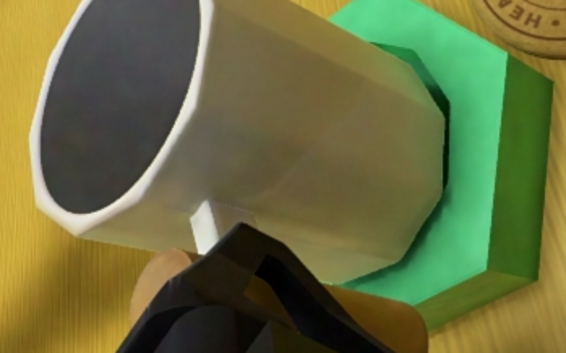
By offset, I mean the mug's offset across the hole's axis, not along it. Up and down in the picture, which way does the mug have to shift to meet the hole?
Up

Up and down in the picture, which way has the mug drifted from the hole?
Down

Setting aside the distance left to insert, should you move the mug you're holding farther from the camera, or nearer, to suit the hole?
Farther
